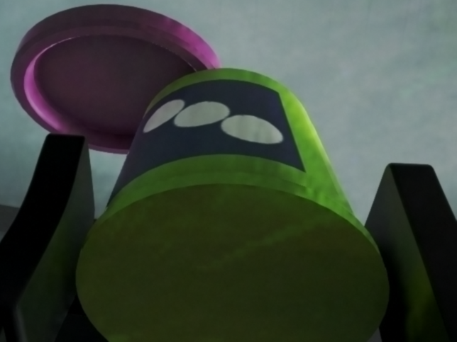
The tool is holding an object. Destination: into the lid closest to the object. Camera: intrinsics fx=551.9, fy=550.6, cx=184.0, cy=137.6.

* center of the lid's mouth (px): (117, 100)
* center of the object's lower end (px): (225, 136)
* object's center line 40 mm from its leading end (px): (218, 269)
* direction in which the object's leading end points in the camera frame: [0.09, -0.54, 0.83]
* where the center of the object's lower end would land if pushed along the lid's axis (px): (226, 106)
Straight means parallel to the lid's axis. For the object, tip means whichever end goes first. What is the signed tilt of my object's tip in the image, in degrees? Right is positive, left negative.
3°
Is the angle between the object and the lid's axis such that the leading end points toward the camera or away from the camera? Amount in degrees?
away, 21 degrees
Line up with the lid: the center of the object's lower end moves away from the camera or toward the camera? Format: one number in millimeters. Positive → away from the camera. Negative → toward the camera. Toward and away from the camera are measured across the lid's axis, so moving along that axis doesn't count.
2.9
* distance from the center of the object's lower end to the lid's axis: 25.9 mm
